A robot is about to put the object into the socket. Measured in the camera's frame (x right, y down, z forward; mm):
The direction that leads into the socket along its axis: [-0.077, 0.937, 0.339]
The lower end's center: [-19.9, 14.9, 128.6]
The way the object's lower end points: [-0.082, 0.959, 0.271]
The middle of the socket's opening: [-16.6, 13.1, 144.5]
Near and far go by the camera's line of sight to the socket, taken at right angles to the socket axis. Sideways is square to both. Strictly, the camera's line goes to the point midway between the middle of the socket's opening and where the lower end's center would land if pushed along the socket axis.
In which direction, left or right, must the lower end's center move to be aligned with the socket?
right

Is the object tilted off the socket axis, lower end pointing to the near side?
yes

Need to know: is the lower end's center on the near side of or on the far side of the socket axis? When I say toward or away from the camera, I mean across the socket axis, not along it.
near side

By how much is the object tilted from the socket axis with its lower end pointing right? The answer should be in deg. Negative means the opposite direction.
-1
